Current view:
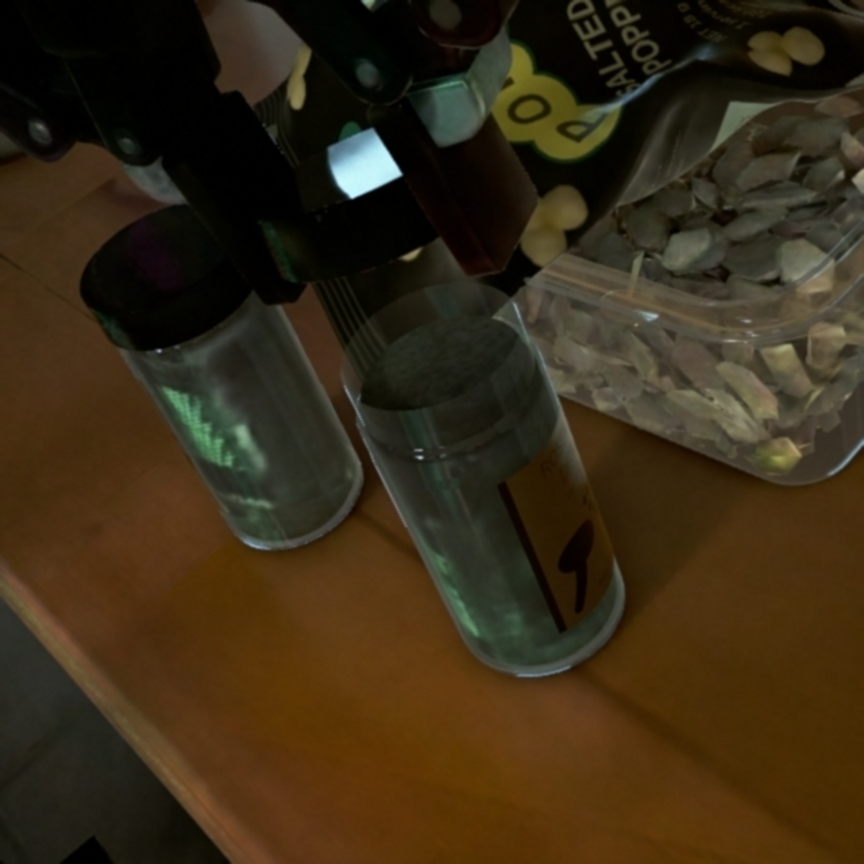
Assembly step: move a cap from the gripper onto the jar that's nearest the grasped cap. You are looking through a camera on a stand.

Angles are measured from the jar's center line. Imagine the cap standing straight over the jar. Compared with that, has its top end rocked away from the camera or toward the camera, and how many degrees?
Away from the camera, 14.9 degrees.

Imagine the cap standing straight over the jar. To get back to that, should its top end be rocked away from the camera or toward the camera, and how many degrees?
Toward the camera, 14.9 degrees.

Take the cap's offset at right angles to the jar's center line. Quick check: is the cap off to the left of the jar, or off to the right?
It's off to the right.

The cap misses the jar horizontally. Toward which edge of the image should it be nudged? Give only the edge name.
left

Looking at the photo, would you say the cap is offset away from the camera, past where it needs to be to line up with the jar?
No

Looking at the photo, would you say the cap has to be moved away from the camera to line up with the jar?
Yes

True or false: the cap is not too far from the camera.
True
